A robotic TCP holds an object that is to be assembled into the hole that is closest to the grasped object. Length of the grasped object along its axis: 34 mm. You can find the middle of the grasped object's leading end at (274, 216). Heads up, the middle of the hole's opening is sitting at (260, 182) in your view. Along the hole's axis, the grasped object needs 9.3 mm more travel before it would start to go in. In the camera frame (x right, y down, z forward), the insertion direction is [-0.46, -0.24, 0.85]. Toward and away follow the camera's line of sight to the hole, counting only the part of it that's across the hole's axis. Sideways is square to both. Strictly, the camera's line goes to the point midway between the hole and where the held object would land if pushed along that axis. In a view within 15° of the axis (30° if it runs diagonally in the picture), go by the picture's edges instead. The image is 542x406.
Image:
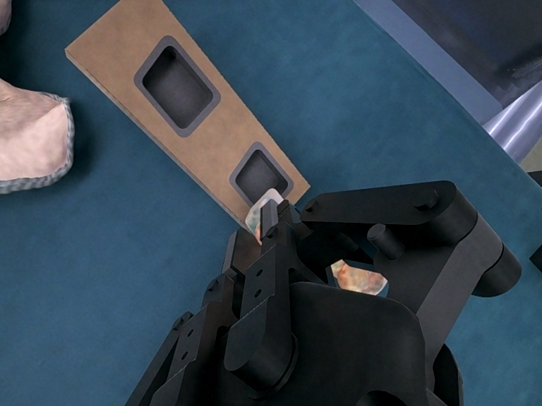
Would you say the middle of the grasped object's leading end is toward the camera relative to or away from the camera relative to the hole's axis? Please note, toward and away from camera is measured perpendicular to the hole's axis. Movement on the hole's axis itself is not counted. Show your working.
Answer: Leading end at (274, 216), hole at (260, 182)
Gap along the axis ≈ 9.3 mm
Pushed straight in, it lands at (266, 212)
Its miss has a component of 19.1 px away from the camera
Scale that way ≈ 1.51 px/mm
Offset = 19.1 / 1.51 = 12.6 mm
So: away
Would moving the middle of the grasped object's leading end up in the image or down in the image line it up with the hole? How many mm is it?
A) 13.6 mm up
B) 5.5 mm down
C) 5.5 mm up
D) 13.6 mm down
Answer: A
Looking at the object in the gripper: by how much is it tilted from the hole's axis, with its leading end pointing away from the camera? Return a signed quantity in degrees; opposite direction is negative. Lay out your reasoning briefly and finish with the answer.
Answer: Leading end at (274, 216)
10 mm back along its center line: (272, 222)
If it were straight, that would be at (283, 221)
The difference has a component of 7.0 px toward the camera
At about 1.55 px/mm, that's 7.0 / 1.55 = 4.5 mm
Its tail end leans asin(4.5 / 10) = 27° that way, so its leading end points away from the camera
So: +27
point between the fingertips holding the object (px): (266, 236)
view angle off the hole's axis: 29°
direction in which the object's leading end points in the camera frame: [0.09, -0.28, 0.95]
